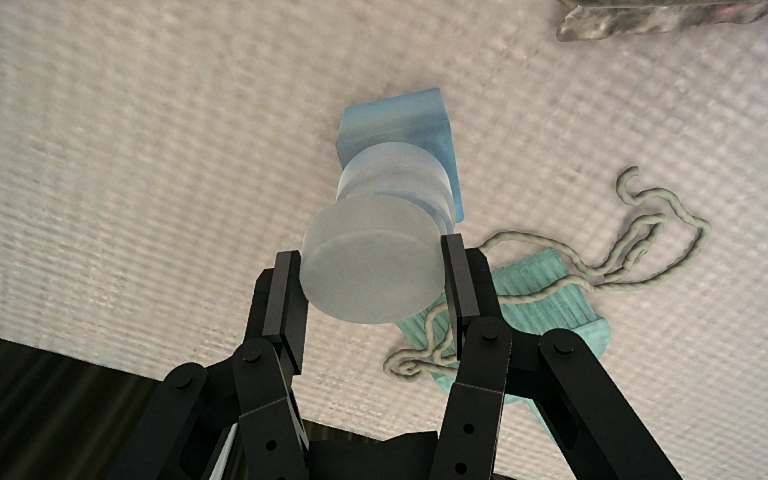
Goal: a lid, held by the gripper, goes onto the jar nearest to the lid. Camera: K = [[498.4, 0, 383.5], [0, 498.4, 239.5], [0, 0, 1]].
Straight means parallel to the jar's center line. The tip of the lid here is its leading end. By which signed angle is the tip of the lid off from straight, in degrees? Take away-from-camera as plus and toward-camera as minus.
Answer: -13°
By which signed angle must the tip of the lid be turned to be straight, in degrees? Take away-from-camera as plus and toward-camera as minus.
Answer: +13°
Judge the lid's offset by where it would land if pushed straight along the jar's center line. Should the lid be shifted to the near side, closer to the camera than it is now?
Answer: No
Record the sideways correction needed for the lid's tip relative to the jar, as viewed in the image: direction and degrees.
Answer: Right, 2°
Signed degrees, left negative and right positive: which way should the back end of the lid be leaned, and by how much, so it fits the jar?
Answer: -2°
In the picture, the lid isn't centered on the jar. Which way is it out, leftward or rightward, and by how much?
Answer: Leftward, 9 mm
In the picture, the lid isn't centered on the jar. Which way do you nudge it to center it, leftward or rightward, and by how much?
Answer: Rightward, 9 mm
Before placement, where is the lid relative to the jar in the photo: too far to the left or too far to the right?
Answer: It's too far to the left.
